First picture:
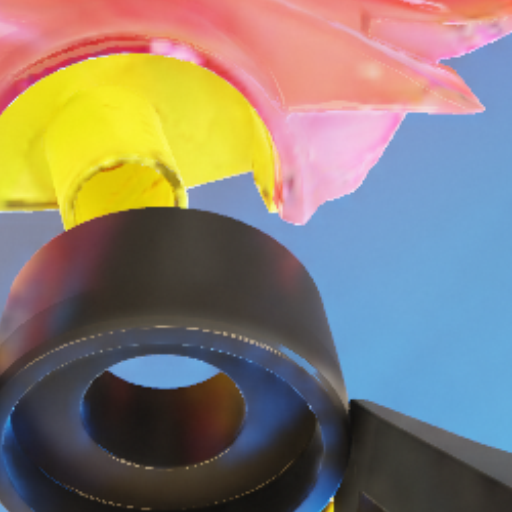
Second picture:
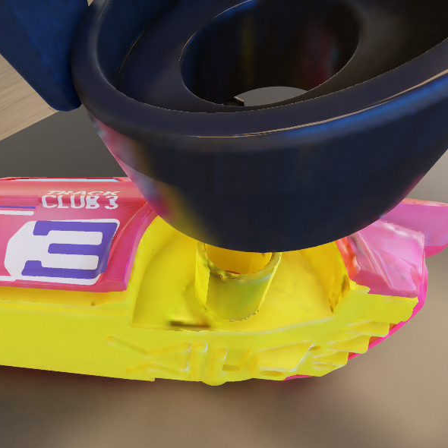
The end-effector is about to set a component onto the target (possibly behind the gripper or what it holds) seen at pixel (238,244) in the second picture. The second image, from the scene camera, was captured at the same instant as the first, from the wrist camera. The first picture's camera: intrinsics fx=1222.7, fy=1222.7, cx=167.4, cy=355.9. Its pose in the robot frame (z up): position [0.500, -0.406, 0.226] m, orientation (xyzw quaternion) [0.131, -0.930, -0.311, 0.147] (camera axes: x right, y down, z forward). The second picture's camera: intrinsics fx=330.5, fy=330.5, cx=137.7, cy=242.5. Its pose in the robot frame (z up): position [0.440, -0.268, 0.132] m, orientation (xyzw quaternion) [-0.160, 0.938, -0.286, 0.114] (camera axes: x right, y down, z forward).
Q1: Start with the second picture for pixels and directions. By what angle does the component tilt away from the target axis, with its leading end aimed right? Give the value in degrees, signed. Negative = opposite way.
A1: 9
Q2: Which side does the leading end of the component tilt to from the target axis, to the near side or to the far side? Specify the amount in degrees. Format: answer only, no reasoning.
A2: Far side, 9°
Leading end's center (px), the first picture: (164, 332)
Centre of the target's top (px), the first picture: (125, 210)
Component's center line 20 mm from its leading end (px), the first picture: (163, 441)
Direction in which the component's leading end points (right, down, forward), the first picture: [0.01, -0.70, 0.71]
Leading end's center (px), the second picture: (262, 133)
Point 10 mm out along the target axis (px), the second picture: (244, 218)
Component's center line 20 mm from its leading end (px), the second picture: (261, 5)
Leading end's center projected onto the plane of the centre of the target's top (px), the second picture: (238, 244)
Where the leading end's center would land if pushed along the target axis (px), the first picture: (126, 210)
